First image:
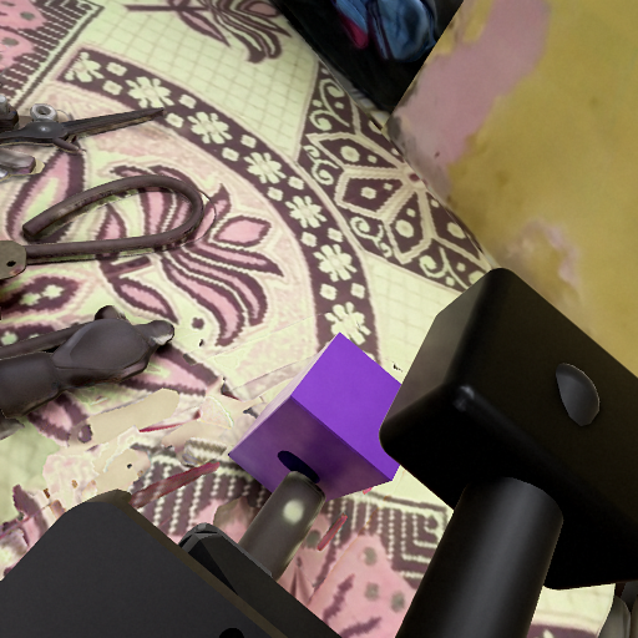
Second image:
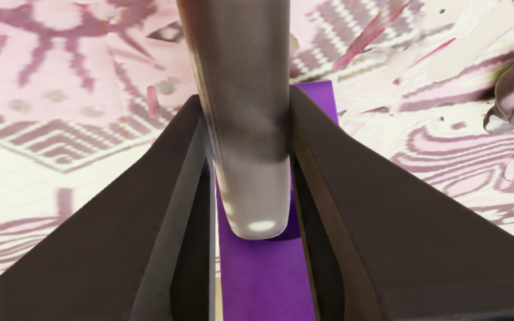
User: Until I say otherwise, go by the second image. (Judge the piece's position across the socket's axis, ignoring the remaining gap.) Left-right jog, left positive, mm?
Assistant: -7 mm
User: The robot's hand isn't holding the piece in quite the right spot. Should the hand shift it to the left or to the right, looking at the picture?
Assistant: It should shift it to the right.
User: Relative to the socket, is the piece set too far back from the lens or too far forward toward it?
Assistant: Too far forward toward the lens, 2 mm.
